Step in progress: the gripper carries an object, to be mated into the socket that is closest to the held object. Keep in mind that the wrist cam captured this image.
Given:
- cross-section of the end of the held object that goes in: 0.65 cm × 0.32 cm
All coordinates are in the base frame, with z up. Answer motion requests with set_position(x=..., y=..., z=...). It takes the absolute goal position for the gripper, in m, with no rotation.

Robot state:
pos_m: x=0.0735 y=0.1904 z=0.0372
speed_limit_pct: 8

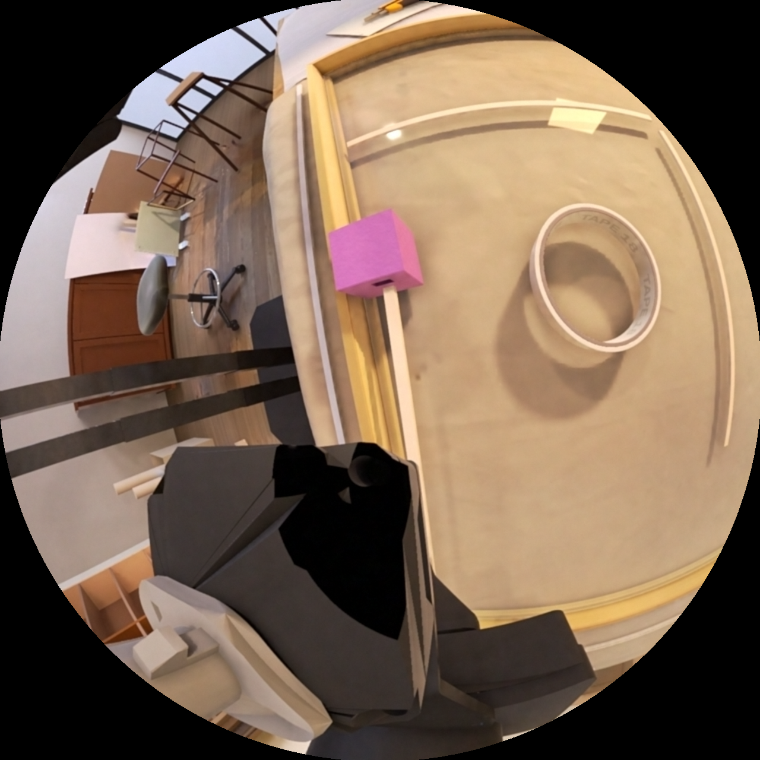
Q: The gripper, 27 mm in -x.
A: set_position(x=0.0465, y=0.1904, z=0.0372)

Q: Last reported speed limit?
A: 8%
